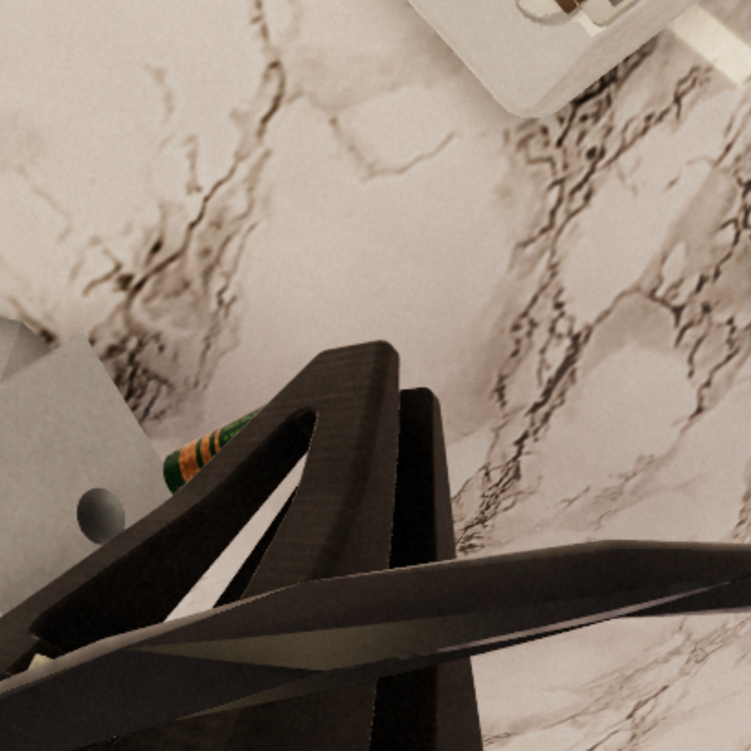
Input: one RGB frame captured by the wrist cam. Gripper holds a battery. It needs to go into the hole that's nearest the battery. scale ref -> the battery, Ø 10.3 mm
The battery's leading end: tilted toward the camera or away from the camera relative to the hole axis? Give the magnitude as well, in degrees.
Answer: 11.2° toward
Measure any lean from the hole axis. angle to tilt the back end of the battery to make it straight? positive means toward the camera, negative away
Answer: +11.2°
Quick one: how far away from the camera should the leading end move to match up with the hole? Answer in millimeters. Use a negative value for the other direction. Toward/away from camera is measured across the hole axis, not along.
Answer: 2.1
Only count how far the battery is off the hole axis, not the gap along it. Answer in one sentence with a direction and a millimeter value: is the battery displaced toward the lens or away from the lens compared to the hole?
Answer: It is displaced 2.1 mm toward the lens.
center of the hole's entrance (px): x=101, y=516
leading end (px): x=178, y=480
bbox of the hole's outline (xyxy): [76, 488, 125, 544]
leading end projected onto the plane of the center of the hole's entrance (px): x=91, y=511
